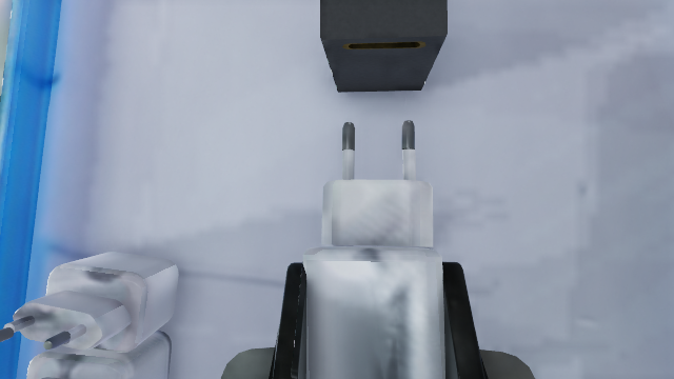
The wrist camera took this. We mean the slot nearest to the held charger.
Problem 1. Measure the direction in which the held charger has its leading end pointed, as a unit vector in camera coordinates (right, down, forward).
[0.01, -0.99, 0.11]

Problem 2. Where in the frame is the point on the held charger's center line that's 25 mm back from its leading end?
[377, 201]

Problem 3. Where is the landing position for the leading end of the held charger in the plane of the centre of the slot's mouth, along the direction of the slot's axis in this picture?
[377, 35]

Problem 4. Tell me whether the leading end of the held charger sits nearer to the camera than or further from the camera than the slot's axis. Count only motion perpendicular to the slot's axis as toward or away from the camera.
Nearer

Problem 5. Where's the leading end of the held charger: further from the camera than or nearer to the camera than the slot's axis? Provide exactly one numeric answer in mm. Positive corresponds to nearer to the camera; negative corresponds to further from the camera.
10.0

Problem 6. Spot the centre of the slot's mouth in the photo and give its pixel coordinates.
[384, 45]

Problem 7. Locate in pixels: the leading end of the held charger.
[378, 121]

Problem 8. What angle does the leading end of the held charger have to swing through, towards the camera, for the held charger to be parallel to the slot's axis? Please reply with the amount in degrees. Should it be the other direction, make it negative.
5.6

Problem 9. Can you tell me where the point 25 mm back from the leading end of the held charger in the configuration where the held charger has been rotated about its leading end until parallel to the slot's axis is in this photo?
[378, 202]

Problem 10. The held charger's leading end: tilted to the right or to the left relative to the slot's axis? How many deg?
0.6 deg right

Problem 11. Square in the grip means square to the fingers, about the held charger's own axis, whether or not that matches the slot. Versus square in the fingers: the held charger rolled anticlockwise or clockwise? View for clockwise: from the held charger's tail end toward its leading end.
Anticlockwise
